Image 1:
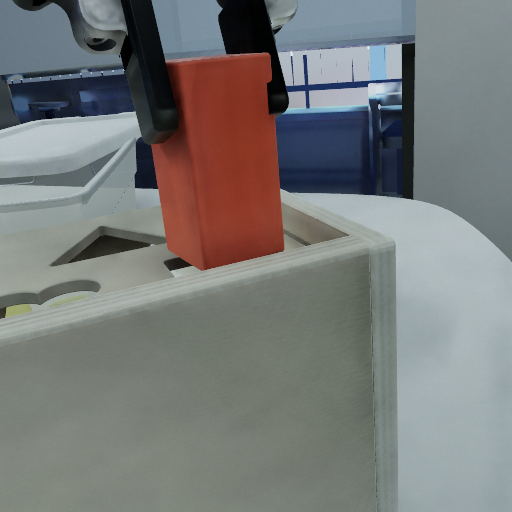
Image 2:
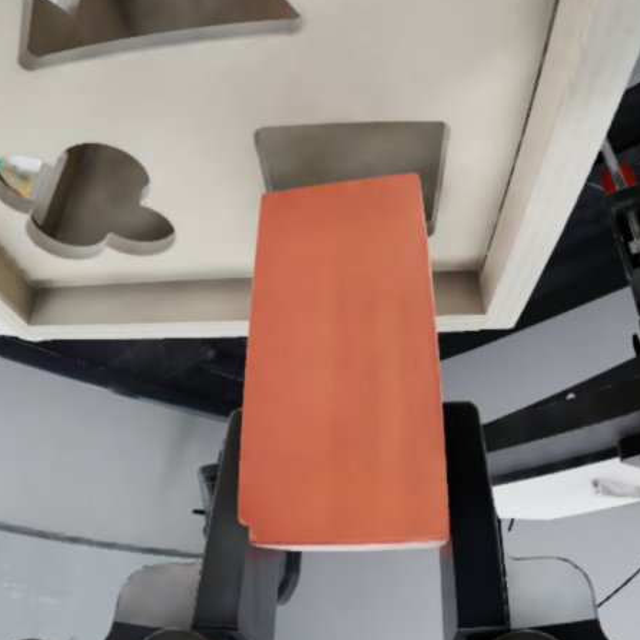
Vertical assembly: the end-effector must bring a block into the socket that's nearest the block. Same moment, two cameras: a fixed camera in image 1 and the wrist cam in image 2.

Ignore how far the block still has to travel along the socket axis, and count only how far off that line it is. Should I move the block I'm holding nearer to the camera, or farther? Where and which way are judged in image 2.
I should move it nearer.
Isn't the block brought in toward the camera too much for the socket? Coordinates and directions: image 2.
No
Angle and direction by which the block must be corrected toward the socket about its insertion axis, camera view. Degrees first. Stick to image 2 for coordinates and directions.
9° clockwise
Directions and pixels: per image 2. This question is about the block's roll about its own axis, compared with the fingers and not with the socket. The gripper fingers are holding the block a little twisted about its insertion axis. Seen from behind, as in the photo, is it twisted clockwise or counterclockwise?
Counterclockwise
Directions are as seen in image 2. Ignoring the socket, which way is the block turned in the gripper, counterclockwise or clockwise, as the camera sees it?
It's turned counterclockwise in the gripper.
